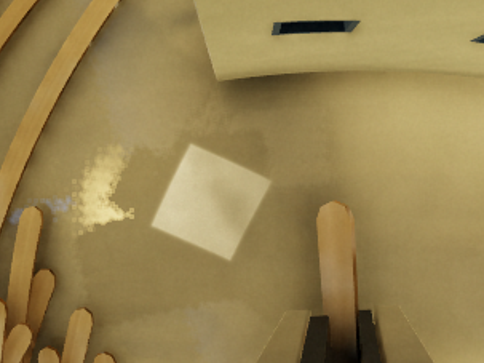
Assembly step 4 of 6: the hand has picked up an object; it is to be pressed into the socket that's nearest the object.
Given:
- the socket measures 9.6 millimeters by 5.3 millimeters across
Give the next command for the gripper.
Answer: Roll the object 38 deg clockwise, as seen from its rear end. Then guide it straight in.
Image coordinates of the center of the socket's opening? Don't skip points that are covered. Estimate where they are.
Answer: (314, 27)
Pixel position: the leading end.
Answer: (334, 200)
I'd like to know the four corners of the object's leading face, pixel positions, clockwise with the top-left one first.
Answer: (318, 201), (322, 200), (349, 200), (345, 200)
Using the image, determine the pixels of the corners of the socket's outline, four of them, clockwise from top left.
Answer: (281, 23), (352, 21), (344, 31), (278, 33)
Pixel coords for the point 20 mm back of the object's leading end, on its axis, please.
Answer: (341, 326)
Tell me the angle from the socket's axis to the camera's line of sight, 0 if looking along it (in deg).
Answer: 72 deg
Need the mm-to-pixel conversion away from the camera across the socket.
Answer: 2.0
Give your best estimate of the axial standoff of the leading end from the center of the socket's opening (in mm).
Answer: 27 mm
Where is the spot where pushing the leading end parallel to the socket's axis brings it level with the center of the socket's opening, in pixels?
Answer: (321, 28)
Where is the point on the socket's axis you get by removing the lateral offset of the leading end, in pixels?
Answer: (327, 201)
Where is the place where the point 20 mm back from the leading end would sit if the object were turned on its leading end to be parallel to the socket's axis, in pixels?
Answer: (342, 325)
